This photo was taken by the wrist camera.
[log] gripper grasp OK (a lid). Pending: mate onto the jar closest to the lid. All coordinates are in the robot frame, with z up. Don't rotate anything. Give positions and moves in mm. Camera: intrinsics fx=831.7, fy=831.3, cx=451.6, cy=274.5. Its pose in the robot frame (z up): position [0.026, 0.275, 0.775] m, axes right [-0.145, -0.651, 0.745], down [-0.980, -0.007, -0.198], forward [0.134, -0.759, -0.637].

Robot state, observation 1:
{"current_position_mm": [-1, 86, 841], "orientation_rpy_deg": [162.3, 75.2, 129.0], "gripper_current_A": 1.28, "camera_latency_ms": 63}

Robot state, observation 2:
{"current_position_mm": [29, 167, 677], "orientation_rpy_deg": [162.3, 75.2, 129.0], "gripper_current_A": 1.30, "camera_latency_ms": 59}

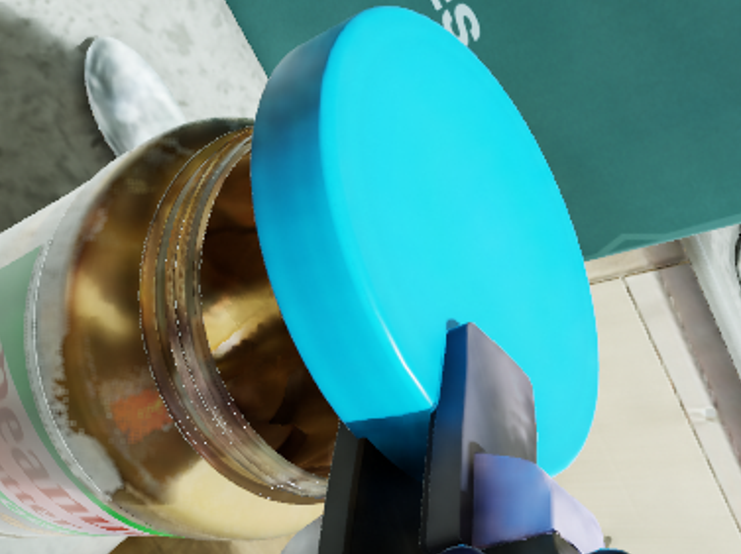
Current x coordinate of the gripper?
29
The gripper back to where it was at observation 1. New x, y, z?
[-1, 86, 841]
